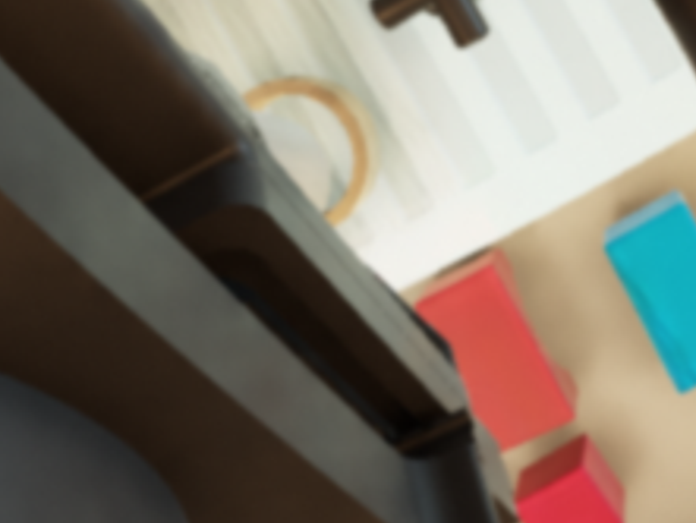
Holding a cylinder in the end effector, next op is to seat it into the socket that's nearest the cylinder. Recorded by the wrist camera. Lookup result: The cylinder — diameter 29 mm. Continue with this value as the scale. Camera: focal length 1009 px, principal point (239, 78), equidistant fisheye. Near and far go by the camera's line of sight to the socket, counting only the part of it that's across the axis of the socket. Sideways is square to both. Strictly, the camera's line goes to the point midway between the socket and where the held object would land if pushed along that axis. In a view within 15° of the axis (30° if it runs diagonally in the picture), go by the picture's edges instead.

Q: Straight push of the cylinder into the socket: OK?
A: Not yet. Tilt the cylinder's tail end 9 degrees down in the image and 4 degrees farther from the camera, pivoting on its leading end. Move the cylinder 2.6 mm up in the image and 3.2 mm farther from the camera. Then push it straight in.
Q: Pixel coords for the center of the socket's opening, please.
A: (289, 159)
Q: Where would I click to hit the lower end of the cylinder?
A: (267, 181)
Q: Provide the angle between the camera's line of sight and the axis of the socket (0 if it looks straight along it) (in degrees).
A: 19 degrees
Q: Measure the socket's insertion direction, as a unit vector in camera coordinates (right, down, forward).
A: [0.35, -0.05, 0.94]
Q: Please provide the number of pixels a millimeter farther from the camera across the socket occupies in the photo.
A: 3.8
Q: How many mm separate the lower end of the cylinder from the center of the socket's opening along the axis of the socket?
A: 28.9 mm
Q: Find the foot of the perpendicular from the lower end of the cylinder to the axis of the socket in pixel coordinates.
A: (250, 175)
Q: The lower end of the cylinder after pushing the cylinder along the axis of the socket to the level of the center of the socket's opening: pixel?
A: (304, 164)
